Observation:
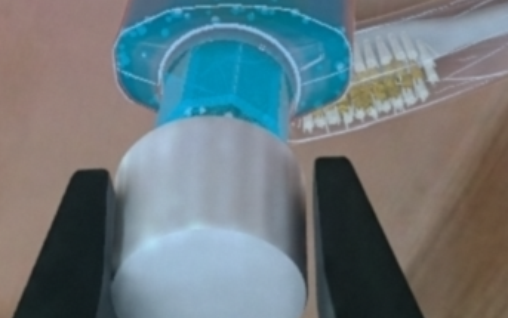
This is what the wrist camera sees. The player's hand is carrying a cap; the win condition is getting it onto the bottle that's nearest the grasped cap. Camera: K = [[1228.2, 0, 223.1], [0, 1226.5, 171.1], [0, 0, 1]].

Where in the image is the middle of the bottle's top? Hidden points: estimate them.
(219, 150)
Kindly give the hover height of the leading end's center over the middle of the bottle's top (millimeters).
15 mm
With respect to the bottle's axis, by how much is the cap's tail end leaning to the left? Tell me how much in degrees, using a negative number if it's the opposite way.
-5.4
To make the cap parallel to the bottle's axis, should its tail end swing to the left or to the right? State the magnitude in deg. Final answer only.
left, 5.4°
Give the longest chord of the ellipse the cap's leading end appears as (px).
190 px
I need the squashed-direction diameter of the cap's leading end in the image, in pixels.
140 px
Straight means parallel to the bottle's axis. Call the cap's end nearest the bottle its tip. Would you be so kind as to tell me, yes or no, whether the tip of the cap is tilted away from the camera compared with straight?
No
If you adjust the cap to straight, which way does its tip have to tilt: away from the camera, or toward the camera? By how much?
Away from the camera, 5.7 degrees
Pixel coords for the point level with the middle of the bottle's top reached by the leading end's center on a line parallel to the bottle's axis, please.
(221, 121)
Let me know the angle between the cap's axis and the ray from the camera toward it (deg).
42.6°
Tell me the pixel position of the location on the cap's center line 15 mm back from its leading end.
(209, 278)
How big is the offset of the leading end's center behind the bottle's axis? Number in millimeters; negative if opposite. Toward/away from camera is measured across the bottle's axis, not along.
-5
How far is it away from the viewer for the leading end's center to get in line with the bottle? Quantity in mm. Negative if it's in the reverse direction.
5
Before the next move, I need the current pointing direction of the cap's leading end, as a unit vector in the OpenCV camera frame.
[0.00, -0.67, 0.74]
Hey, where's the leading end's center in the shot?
(210, 187)
